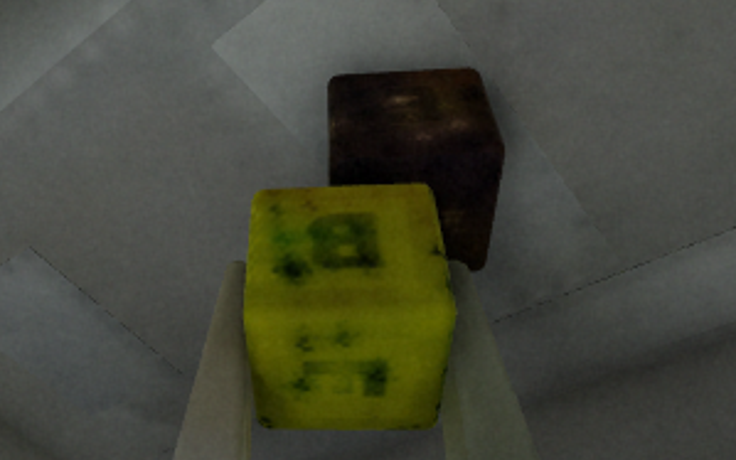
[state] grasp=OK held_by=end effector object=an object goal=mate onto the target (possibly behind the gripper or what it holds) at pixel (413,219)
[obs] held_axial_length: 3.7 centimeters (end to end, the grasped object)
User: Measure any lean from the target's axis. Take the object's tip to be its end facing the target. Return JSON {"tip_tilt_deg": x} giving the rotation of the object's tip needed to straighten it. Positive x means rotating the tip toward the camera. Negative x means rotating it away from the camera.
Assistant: {"tip_tilt_deg": -2}
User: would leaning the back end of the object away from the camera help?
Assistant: no
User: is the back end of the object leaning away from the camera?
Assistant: yes
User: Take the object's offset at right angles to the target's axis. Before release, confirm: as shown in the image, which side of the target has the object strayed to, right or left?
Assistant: Left
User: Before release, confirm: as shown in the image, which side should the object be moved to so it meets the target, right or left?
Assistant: Right
